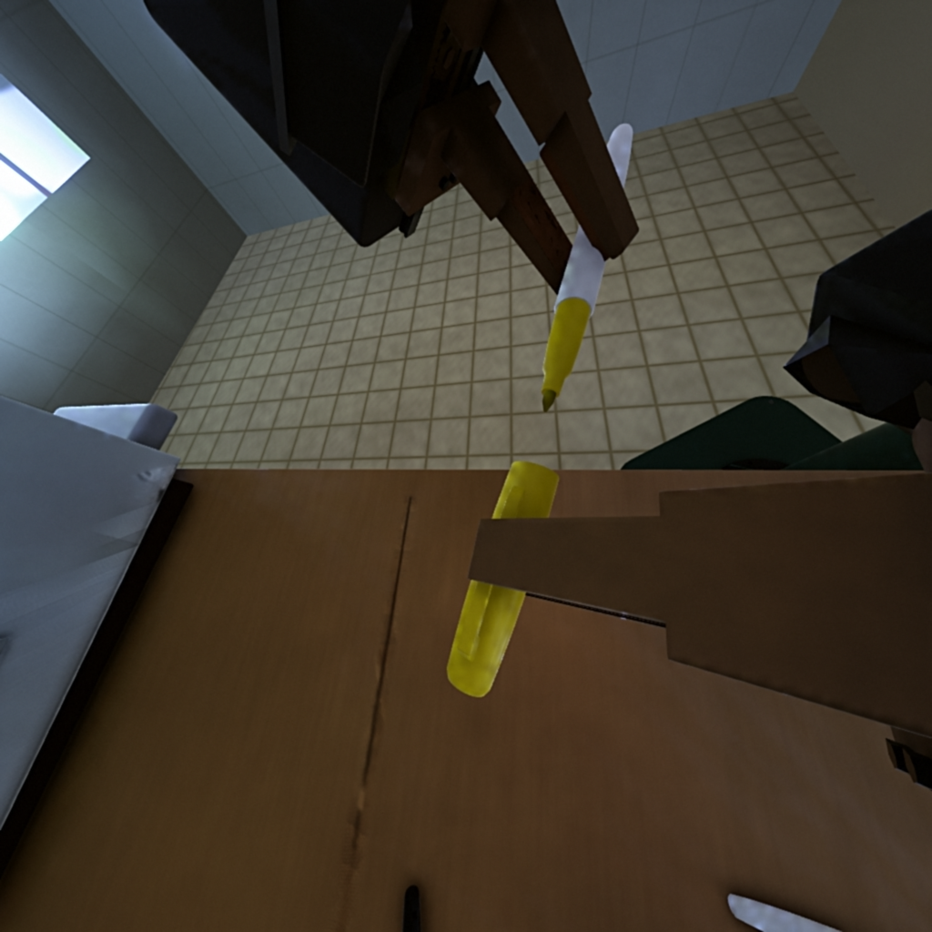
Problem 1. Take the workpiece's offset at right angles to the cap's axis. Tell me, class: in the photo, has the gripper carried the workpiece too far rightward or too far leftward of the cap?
It has carried it too far leftward.
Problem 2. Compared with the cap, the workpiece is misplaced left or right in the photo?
Left
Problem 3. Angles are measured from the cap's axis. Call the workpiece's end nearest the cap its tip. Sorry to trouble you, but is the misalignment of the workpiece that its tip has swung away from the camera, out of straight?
Yes
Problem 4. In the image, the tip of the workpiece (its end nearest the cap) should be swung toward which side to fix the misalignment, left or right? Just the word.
left
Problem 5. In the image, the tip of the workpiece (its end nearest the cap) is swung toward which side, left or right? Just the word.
right
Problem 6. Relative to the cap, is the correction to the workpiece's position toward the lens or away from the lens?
Away from the lens
